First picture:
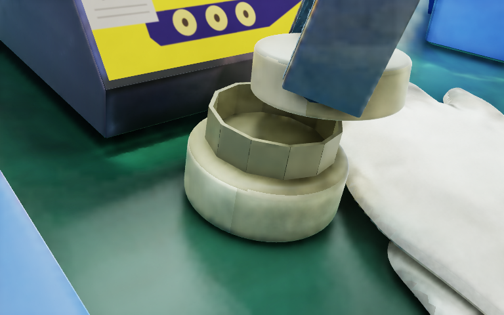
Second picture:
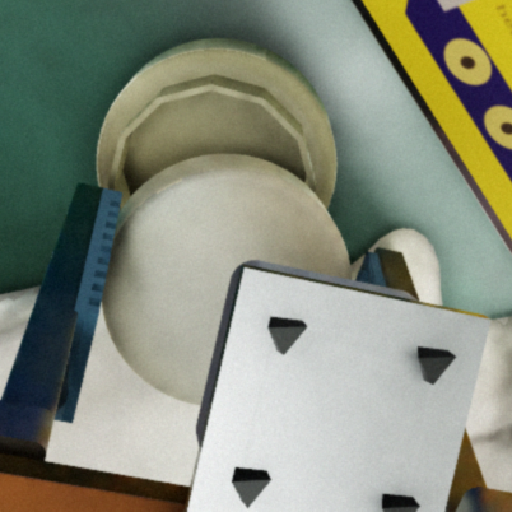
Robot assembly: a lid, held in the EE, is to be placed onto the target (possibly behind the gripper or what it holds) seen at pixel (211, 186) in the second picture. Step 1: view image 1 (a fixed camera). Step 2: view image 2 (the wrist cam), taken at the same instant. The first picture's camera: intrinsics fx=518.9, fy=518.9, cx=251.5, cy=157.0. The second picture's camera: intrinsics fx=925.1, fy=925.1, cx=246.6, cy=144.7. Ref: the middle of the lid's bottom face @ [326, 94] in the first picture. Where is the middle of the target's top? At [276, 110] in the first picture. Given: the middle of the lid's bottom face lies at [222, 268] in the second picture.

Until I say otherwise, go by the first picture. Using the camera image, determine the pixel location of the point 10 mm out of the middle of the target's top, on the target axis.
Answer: [282, 83]
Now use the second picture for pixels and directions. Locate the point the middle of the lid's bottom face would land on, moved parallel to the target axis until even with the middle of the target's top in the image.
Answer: [224, 258]
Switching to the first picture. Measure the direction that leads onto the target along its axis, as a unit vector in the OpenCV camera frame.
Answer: [-0.15, 0.83, 0.53]
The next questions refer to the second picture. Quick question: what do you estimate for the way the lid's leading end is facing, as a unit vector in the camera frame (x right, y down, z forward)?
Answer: [-0.10, -0.19, 0.98]
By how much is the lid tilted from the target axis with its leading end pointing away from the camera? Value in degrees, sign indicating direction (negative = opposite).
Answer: 5
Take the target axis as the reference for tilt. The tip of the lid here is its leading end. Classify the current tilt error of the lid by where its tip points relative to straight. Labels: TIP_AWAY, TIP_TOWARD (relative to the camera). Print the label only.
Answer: TIP_AWAY
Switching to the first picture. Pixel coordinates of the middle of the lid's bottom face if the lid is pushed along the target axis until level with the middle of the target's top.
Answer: [322, 109]
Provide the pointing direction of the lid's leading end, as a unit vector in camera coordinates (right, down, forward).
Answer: [-0.07, 0.90, 0.43]
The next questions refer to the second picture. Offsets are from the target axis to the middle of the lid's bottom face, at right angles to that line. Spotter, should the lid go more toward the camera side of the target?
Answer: Yes
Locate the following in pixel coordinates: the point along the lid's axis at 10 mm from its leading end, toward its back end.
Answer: [226, 283]
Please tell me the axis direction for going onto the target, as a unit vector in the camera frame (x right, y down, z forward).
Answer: [0.04, -0.25, 0.97]
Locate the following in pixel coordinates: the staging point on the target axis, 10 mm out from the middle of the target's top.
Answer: [208, 200]
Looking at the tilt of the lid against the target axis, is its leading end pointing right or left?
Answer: Left
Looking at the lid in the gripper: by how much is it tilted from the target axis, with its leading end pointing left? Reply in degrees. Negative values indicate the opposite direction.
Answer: 7
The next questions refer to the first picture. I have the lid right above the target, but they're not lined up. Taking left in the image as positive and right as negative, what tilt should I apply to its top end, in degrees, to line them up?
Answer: -6°
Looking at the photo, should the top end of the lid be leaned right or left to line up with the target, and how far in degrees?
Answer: Right, 6°
